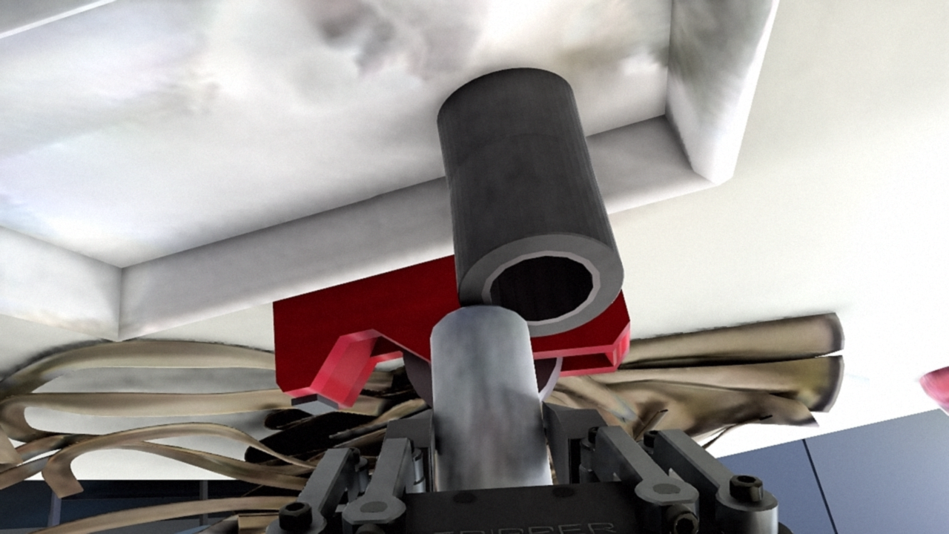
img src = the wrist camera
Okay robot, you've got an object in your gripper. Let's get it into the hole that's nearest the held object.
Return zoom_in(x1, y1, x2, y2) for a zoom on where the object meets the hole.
zoom_in(260, 154, 640, 534)
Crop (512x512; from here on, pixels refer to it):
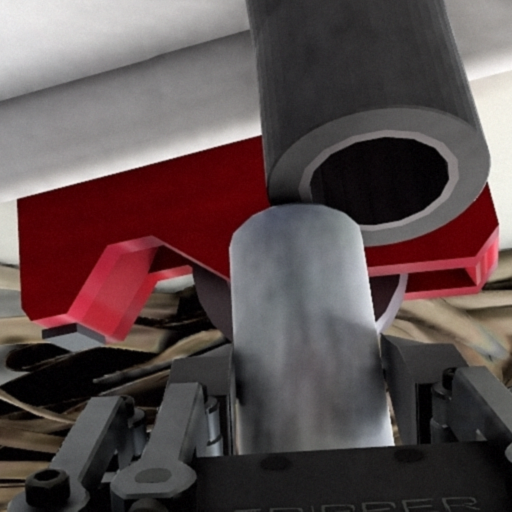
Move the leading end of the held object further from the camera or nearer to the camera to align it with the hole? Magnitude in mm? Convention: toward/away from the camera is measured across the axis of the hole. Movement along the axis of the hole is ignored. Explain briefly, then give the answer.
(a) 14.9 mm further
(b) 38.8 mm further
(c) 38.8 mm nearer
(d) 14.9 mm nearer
Leading end at (295, 236), hole at (378, 183)
Gap along the axis ≈ 2.3 mm
Pushed straight in, it lands at (294, 229)
Its miss has a component of 33.3 px further from the camera
Scale that way ≈ 2.23 px/mm
Offset = 33.3 / 2.23 = 14.9 mm
So: d
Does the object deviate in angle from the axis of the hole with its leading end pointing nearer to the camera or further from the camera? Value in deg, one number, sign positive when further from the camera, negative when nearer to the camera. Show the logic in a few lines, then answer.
If it were straight, the object would be seen about 55° from end-on
It's seen about 57° from end-on
Its rear end leans 57 - 55 = 2° further from the camera, so its leading end points nearer to the camera
So: -2
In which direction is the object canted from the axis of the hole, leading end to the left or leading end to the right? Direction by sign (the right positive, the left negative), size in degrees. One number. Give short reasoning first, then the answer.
Leading end at (295, 236)
50 mm back along its center line: (313, 412)
If it were straight, that would be at (313, 410)
The difference has a component of 1.4 px to the left
At about 4.23 px/mm, that's 1.4 / 4.23 = 0.3 mm
Its rear end leans asin(0.3 / 50) = 0° that way
So: 0
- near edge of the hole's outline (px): (375, 137)
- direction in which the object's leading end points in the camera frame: [-0.08, -0.78, 0.62]
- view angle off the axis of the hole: 53°
